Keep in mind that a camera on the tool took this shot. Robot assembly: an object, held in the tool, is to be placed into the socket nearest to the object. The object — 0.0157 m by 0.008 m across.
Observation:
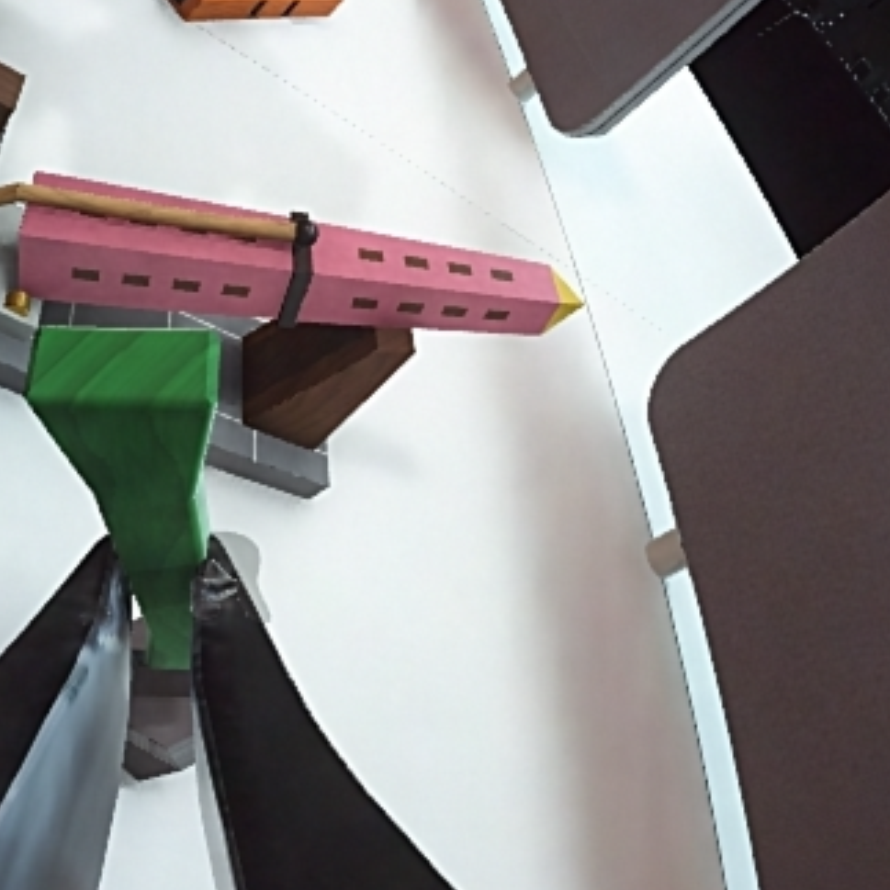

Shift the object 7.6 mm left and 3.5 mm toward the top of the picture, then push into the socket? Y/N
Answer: Yes. It's already straight, so go ahead.

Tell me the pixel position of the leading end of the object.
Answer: (194,647)

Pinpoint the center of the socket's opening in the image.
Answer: (168,673)

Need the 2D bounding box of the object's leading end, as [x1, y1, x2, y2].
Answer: [145, 623, 243, 672]

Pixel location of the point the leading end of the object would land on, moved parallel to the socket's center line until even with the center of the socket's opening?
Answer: (206,692)

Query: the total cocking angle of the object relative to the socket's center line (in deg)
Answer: 1 degree
